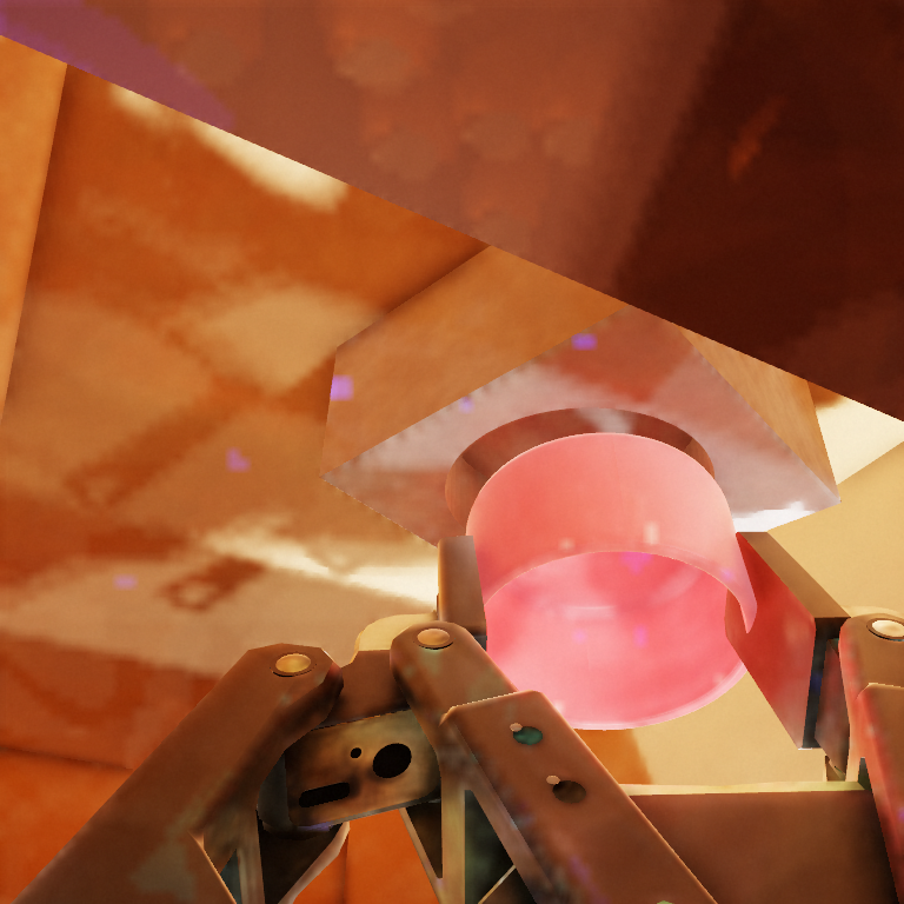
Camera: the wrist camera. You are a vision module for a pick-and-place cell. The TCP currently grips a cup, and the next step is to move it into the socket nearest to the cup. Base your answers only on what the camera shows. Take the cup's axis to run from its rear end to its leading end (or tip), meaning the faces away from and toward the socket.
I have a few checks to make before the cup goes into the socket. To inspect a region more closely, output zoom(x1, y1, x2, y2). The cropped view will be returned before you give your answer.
zoom(364, 260, 904, 800)
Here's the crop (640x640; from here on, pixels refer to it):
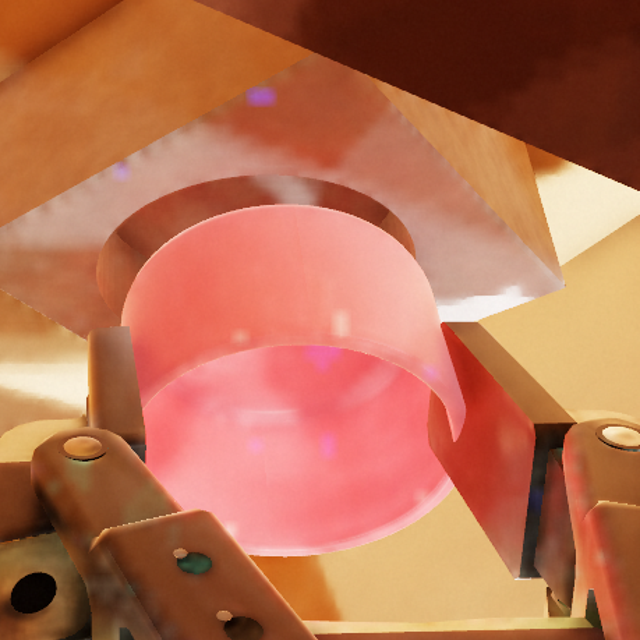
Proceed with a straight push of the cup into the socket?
Not yet. Tilt the cup's rear end 12° further from the camera, pivoting on its leading end. Shift the cup 3 mm to the left and 2 mm nearer to the camera. Then push it straight in.
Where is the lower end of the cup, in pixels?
[274, 313]
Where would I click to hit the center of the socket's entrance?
[253, 276]
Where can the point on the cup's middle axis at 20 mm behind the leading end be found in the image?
[283, 401]
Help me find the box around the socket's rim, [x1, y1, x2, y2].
[96, 174, 415, 356]
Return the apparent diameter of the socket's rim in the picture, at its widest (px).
320 px
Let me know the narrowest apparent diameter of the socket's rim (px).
180 px
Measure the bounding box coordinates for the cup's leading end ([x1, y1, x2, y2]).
[128, 199, 424, 407]
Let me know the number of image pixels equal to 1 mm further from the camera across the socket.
3.2
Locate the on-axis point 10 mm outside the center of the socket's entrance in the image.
[257, 324]
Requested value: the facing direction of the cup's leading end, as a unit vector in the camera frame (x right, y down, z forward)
[0.04, -0.65, 0.76]
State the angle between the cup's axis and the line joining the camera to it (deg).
45°
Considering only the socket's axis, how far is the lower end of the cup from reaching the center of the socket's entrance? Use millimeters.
7 mm
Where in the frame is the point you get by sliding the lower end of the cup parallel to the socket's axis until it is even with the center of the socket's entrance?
[271, 281]
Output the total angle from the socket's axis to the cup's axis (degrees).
13°
